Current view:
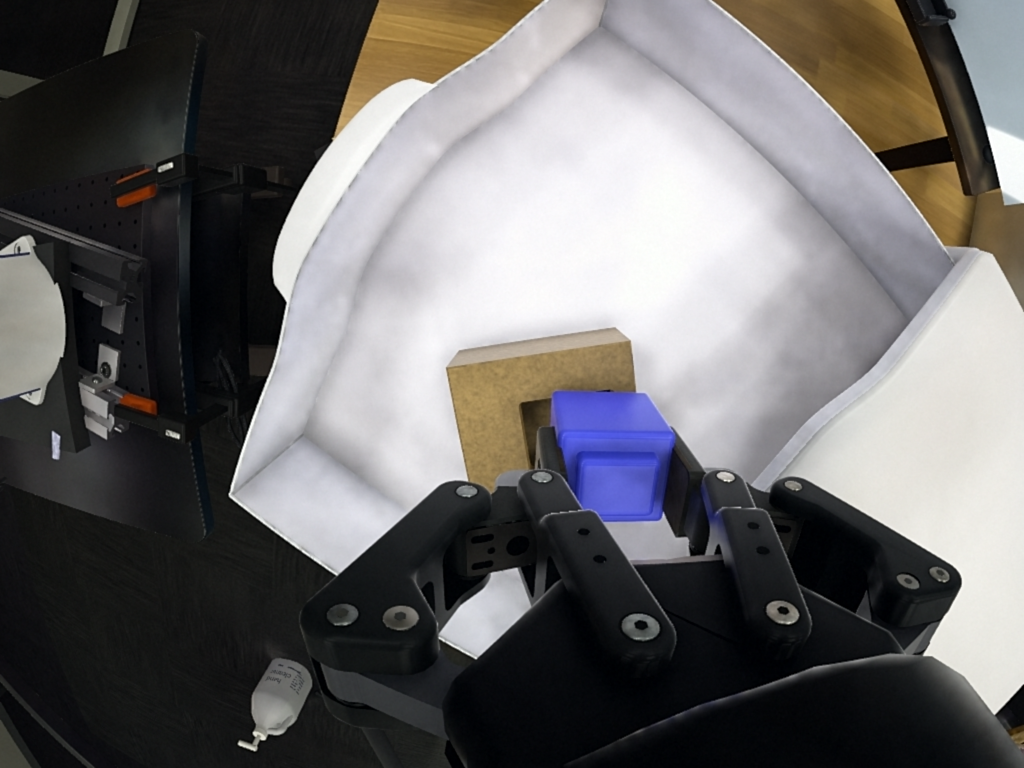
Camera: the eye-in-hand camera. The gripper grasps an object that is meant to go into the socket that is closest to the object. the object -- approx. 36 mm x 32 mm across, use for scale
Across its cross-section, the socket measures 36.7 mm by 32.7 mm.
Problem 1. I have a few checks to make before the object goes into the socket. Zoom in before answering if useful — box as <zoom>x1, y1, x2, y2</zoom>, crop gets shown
<zoom>510, 330, 760, 580</zoom>
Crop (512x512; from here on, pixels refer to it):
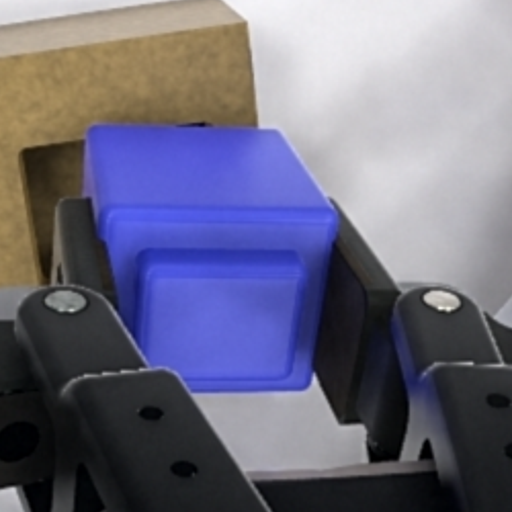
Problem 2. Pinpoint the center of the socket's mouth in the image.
(126, 217)
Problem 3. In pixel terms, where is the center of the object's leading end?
(179, 205)
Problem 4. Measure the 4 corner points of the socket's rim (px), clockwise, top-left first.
(16, 148), (214, 120), (230, 282), (42, 309)
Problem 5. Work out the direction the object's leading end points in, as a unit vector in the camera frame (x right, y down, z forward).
[0.02, -0.31, 0.95]
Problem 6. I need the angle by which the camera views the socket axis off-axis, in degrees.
21
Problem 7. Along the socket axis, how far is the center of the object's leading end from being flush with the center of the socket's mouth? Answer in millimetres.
3 mm
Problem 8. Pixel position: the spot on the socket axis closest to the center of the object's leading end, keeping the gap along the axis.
(127, 223)
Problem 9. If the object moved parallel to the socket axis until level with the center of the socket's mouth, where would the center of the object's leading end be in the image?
(177, 200)
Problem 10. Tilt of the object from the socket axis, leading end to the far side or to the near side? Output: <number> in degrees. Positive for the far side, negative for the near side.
-4
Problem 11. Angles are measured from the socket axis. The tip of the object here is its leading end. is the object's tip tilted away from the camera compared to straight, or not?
no
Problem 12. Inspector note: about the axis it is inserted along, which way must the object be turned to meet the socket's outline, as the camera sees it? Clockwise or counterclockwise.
counterclockwise
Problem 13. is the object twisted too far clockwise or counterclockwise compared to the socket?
clockwise
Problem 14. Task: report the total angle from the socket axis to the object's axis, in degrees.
4
